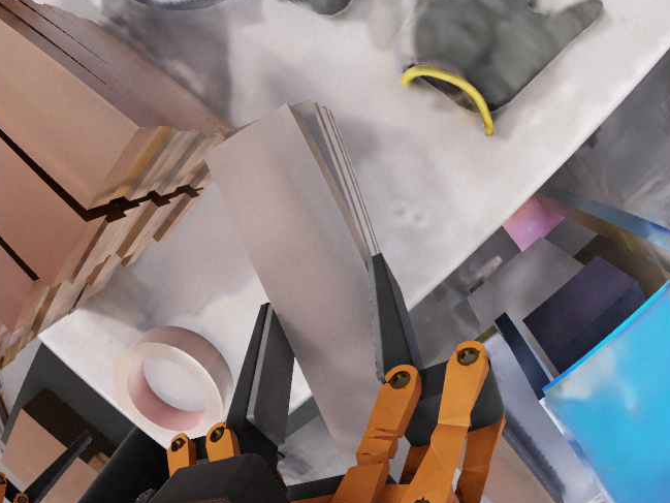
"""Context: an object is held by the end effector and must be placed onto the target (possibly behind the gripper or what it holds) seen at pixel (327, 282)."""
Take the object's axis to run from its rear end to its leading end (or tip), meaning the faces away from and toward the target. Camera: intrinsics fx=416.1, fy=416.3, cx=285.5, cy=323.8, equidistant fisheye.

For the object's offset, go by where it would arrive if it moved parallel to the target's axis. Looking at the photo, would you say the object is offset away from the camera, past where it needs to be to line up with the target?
Yes
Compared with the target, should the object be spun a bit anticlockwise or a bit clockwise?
clockwise
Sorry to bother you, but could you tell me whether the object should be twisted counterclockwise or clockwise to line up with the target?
Clockwise
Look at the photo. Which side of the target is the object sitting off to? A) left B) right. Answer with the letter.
B
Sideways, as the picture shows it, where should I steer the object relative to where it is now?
Further left
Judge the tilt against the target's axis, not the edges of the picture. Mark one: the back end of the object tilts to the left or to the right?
left
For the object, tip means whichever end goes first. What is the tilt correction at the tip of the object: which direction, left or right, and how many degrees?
Left, 11°
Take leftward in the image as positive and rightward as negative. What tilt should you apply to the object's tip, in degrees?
11°
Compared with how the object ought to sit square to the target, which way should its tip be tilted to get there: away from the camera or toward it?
Toward it
